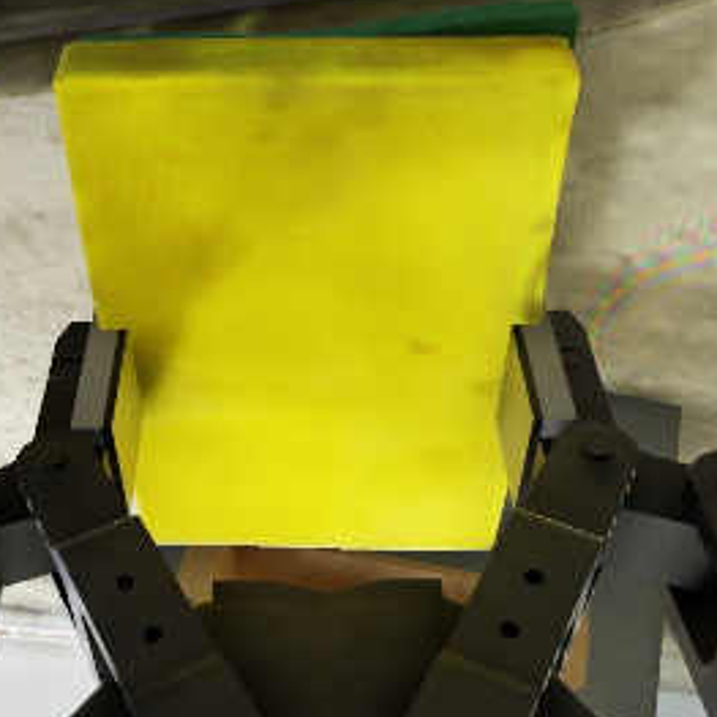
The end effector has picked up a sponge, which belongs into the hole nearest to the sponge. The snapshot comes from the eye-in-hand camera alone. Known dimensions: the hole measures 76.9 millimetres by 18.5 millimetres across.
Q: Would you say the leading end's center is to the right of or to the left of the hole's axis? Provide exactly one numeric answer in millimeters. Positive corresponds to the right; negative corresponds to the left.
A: -14.7

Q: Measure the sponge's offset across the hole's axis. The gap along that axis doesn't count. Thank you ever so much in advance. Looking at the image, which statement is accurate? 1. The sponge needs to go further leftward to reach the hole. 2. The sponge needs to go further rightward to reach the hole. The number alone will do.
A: 2

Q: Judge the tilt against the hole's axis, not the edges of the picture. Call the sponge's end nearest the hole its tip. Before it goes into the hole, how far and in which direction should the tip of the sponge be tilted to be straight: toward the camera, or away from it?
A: 13° away from the camera

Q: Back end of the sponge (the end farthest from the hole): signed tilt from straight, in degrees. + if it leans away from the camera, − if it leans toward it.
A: 13°

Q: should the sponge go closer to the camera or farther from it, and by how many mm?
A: closer to the camera, 10.1 mm

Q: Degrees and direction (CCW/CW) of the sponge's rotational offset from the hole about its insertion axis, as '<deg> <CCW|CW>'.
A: 13 CCW

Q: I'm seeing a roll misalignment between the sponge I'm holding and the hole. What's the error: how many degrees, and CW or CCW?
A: 13° CCW
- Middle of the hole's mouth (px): (378,598)
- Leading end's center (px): (316,522)
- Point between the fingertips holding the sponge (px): (315,327)
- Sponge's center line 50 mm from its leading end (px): (316,353)
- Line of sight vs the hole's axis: 22°
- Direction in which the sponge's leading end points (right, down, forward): [0.05, 0.68, 0.73]
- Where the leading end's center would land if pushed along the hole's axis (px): (316,554)
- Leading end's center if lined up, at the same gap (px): (382,569)
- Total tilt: 13°
